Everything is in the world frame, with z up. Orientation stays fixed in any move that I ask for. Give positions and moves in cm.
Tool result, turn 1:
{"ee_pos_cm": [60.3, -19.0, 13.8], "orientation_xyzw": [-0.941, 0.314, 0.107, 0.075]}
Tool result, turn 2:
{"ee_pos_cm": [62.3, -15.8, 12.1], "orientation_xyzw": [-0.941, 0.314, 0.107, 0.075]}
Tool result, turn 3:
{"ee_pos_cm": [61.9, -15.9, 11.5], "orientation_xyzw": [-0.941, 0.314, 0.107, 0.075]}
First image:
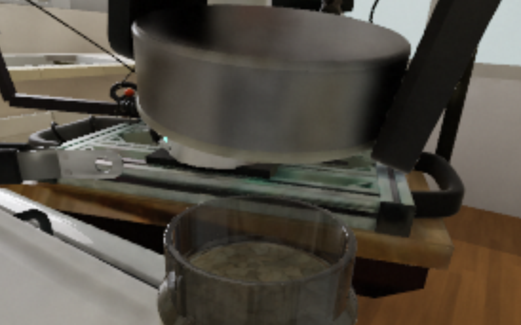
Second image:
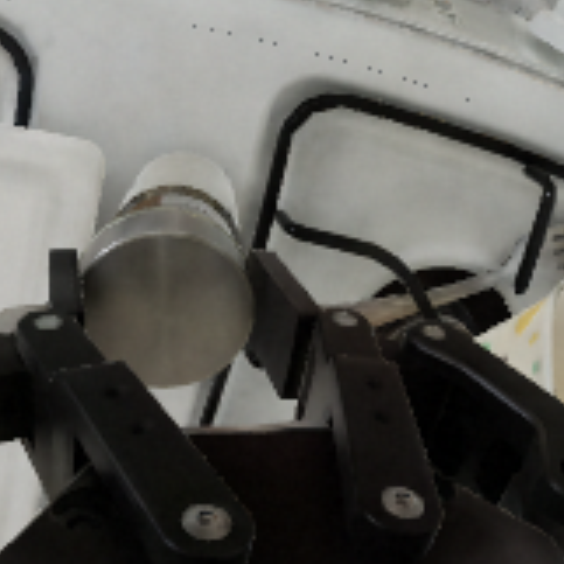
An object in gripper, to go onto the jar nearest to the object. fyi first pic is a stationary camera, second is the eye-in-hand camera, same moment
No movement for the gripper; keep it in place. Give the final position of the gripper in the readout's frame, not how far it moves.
[61.9, -15.9, 11.5]
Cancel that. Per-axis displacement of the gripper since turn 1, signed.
[1.6, 3.1, -2.3]
